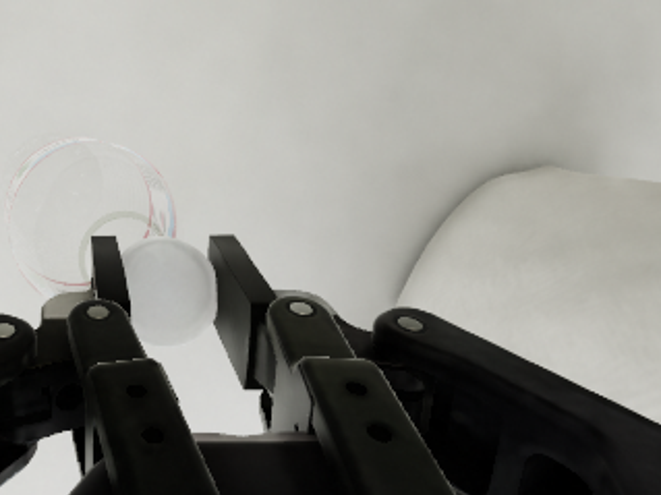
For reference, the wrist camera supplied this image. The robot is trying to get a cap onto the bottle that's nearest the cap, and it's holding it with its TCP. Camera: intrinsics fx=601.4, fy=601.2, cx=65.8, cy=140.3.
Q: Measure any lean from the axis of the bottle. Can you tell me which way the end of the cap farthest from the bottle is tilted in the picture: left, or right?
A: Left
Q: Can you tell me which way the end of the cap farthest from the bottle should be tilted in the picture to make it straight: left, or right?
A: Right
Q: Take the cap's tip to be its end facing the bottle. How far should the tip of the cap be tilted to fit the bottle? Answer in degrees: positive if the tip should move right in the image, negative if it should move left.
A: -8°
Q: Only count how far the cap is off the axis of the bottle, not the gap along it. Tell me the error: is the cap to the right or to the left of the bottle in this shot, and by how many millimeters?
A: To the right, 6.1 millimeters
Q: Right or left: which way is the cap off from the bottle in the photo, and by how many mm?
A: Right, 6.1 mm
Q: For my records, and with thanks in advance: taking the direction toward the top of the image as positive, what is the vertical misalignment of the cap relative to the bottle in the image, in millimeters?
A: -4.8 mm
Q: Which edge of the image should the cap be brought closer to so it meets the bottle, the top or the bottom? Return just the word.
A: top
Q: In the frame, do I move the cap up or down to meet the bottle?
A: up
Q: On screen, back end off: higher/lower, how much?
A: Higher, 10°
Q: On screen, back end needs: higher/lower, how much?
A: Lower, 10°
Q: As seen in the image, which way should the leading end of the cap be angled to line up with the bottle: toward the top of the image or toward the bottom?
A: top
